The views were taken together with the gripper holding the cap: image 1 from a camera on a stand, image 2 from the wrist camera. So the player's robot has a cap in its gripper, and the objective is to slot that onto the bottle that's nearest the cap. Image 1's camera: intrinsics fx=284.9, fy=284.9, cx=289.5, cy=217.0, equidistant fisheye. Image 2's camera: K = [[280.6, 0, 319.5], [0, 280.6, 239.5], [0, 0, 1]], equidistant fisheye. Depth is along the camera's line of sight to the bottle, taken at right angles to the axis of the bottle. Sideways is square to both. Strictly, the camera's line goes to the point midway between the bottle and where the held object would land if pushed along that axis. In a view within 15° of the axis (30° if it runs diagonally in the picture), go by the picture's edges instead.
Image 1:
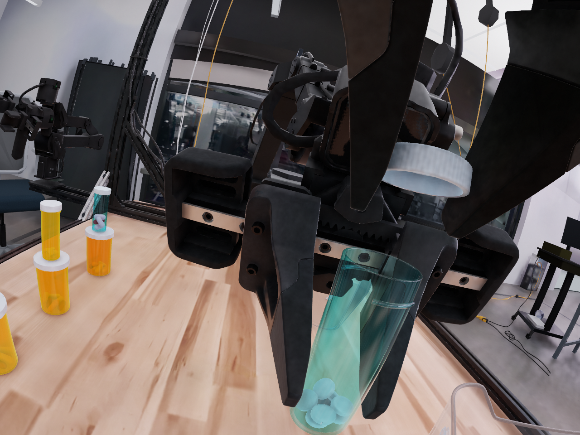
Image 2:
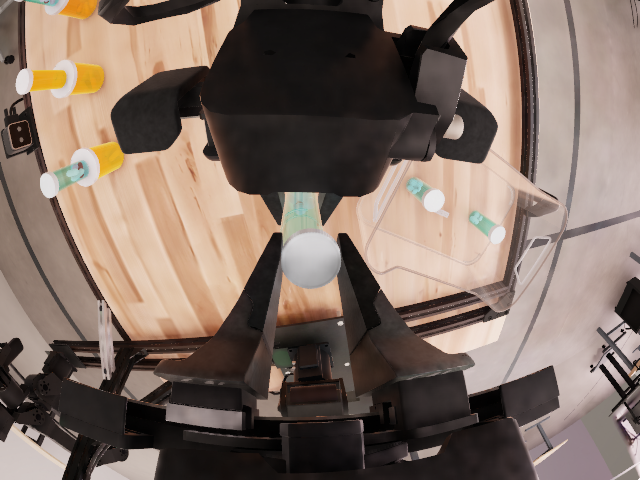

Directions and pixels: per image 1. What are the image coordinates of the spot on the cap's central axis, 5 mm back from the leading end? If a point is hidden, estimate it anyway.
(424,166)
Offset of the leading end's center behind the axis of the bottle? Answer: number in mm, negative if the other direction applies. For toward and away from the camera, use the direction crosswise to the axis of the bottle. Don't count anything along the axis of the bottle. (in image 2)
-0.3
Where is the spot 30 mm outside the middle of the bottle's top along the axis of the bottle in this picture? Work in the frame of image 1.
(416,152)
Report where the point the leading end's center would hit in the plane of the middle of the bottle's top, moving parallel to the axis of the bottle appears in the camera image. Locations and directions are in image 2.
(308,234)
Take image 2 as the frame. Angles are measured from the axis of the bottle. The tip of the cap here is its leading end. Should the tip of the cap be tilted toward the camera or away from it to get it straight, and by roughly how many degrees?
Toward the camera, 10°
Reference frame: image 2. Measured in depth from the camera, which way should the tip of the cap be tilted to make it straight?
Toward the camera
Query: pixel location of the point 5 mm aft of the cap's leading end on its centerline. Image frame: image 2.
(311,260)
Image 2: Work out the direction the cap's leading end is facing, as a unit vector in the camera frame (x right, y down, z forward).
[-0.06, -0.29, 0.96]
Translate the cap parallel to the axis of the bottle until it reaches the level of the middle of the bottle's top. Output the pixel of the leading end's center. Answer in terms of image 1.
(395,264)
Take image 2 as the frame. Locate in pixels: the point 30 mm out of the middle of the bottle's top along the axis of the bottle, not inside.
(302,266)
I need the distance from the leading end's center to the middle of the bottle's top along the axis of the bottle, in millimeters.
22.4
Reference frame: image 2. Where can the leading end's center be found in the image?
(310,256)
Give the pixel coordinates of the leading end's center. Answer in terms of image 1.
(420,184)
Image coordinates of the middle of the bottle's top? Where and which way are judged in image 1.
(383,262)
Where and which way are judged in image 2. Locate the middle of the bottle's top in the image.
(301,235)
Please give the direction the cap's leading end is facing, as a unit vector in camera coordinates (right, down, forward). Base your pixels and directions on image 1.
[-0.24, 0.97, 0.01]
